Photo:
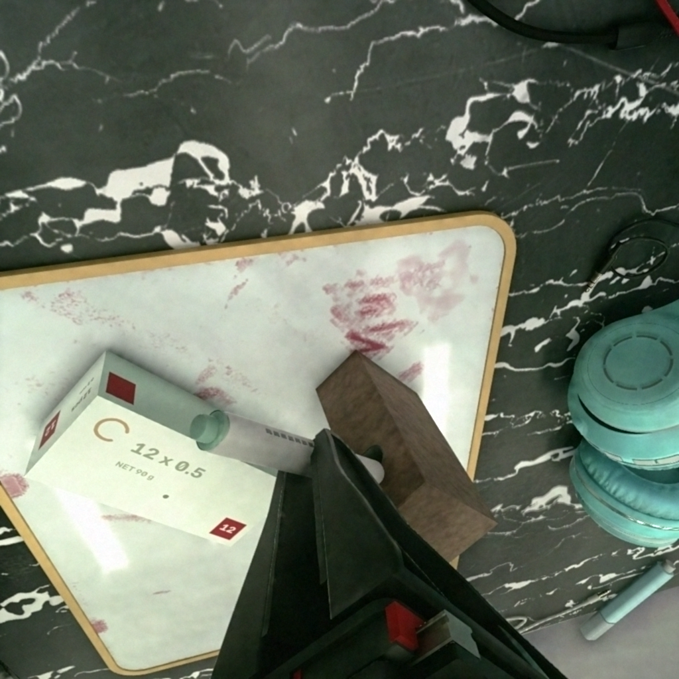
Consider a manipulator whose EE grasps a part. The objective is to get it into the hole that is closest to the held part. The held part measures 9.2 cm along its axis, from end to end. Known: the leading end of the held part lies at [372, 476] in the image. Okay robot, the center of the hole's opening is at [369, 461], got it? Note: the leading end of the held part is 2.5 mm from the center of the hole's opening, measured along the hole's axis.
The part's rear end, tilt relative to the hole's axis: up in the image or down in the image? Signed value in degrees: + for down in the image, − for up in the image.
6

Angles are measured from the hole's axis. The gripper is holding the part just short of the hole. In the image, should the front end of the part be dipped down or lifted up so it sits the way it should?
down
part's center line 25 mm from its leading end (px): [336, 466]
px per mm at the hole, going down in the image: 2.4

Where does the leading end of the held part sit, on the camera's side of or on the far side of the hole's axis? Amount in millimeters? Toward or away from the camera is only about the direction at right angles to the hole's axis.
8.1 mm to the camera's side

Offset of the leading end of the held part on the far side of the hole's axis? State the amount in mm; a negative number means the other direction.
-8.1
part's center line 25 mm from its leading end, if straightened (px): [330, 454]

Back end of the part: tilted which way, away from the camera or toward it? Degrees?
Toward the camera, 12°

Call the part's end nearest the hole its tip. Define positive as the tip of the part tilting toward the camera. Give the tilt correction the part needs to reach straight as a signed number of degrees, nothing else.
12
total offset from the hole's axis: 9.6 mm
